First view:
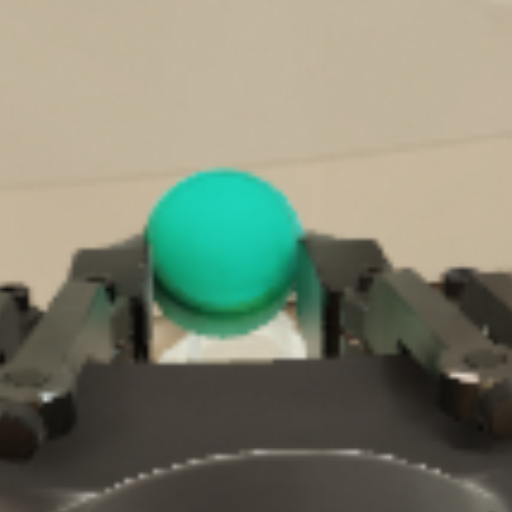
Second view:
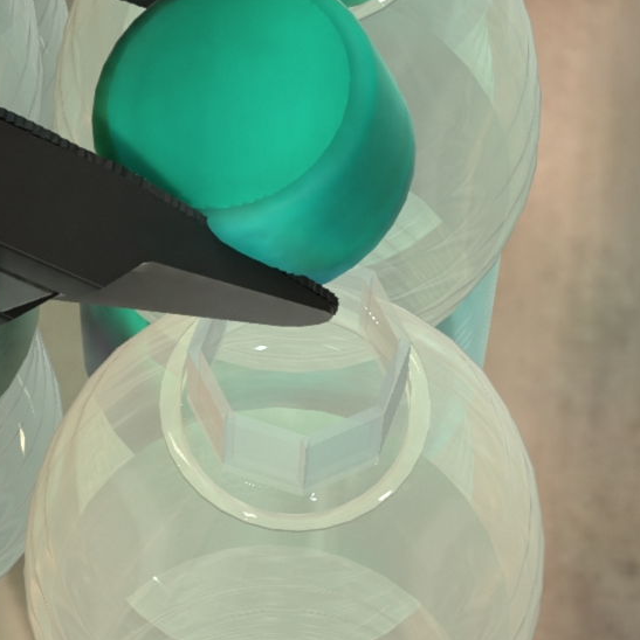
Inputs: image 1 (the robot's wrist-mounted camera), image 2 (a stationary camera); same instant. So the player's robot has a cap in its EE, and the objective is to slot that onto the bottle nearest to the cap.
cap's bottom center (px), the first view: [220, 266]
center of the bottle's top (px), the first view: [240, 337]
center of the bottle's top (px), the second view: [299, 345]
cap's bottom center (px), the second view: [275, 167]
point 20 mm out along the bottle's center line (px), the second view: [304, 269]
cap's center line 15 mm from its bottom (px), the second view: [235, 105]
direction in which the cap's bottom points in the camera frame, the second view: [0.26, 0.39, 0.89]
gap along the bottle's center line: 37 mm
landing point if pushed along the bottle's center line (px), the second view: [267, 315]
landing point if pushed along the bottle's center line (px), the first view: [227, 353]
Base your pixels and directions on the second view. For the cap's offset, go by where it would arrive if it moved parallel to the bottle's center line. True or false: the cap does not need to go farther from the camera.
True
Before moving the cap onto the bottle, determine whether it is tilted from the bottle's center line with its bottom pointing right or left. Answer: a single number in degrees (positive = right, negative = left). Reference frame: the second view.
+17
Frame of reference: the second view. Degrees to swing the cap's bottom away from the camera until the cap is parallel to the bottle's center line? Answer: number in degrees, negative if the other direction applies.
-2
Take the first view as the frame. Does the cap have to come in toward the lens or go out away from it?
out
